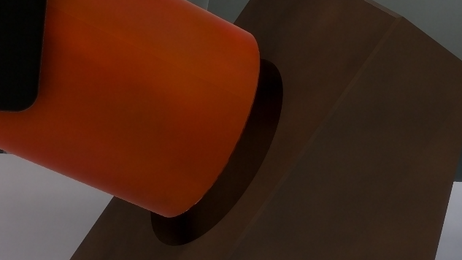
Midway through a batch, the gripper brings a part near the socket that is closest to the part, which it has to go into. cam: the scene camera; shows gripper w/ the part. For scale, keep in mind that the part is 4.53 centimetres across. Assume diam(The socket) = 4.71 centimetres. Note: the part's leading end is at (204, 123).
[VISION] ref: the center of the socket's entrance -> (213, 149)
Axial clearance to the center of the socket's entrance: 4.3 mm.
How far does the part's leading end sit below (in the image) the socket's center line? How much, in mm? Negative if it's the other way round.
-4.1

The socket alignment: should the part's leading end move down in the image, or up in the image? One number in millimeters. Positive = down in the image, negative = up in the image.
4.1

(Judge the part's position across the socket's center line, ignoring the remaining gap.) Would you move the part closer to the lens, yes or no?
Yes

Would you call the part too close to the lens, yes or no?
No

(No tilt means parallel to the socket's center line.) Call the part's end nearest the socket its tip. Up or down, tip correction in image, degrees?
Down 6°

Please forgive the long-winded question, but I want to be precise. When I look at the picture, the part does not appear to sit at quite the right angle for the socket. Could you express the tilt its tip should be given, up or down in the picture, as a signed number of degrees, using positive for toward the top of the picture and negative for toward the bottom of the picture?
-6°

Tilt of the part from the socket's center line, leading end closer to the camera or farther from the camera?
Closer

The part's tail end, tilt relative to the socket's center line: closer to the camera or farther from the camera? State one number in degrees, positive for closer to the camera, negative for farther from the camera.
-3
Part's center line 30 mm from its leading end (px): (85, 68)
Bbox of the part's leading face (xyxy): [154, 31, 261, 217]
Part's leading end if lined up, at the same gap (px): (198, 140)
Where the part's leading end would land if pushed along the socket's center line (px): (219, 132)
